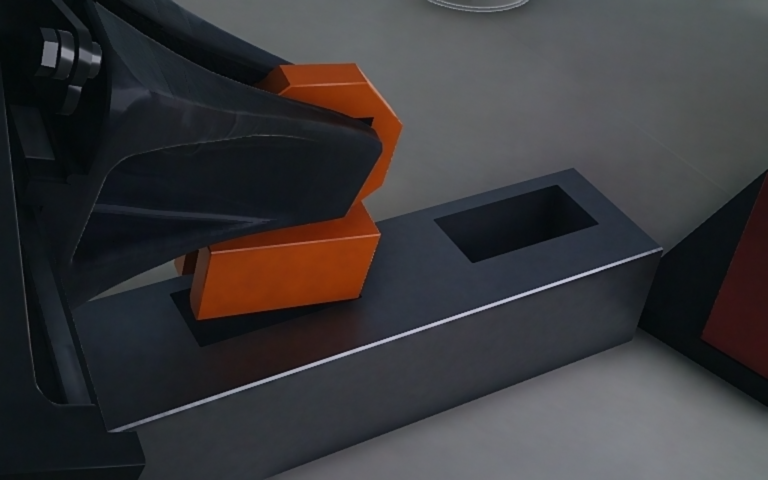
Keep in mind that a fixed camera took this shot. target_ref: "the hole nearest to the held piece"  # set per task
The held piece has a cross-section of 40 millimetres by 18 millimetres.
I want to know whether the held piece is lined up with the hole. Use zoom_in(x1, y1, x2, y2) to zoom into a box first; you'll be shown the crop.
zoom_in(0, 0, 440, 440)
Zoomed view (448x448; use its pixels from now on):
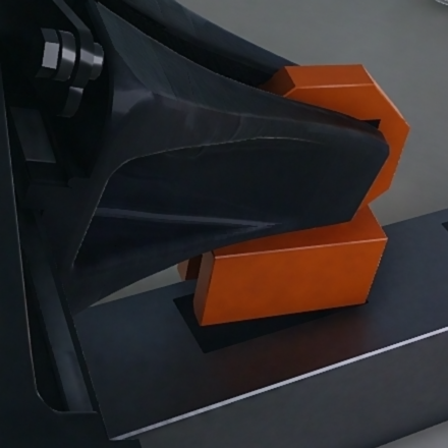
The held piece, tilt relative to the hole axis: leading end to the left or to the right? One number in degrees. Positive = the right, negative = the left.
-9
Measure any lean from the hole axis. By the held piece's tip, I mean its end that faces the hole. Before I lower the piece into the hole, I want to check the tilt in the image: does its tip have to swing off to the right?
Yes
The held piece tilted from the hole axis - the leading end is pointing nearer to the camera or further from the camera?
Further
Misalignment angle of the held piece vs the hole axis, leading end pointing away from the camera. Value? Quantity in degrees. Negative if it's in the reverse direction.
+3
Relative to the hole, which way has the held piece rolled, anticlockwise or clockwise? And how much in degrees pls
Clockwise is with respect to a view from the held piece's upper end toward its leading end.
Clockwise, 5°
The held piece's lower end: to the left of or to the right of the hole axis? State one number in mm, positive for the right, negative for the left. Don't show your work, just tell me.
0.0
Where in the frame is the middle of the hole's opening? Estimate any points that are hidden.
(271, 301)
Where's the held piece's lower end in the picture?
(272, 286)
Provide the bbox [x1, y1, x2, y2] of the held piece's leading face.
[176, 250, 365, 327]
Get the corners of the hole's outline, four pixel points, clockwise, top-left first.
(172, 299), (332, 254), (369, 302), (203, 354)
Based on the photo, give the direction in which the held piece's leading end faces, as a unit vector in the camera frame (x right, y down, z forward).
[-0.26, 0.72, 0.65]
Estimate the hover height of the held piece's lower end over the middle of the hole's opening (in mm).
4.6 mm
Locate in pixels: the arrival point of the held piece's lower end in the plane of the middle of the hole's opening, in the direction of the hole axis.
(271, 301)
